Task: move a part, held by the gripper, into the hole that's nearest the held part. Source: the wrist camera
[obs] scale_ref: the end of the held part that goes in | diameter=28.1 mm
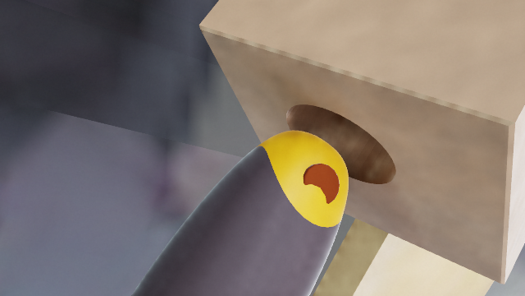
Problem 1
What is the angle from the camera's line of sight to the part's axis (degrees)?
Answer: 68 deg

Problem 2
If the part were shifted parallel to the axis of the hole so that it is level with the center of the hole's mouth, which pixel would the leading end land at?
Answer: (331, 129)

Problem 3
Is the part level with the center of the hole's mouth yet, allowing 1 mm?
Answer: no

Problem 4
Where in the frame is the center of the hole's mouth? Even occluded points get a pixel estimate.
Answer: (339, 146)

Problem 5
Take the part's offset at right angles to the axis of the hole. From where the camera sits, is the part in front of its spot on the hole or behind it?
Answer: in front

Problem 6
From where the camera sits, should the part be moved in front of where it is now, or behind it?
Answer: behind

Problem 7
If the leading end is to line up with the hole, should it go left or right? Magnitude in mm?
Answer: right, 3.5 mm

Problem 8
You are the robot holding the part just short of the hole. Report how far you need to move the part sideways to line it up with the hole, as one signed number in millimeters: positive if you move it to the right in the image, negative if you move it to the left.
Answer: +3.5 mm

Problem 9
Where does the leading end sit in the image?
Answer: (319, 146)

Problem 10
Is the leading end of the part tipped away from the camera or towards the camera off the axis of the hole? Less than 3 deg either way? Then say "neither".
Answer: neither

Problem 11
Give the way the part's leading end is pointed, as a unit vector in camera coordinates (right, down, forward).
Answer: [0.54, -0.78, 0.32]

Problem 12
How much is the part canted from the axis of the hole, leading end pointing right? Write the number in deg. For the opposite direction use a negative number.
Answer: 0

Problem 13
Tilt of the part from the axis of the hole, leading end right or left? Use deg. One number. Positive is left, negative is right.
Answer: 0

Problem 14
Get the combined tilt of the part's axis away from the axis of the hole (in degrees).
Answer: 1 deg
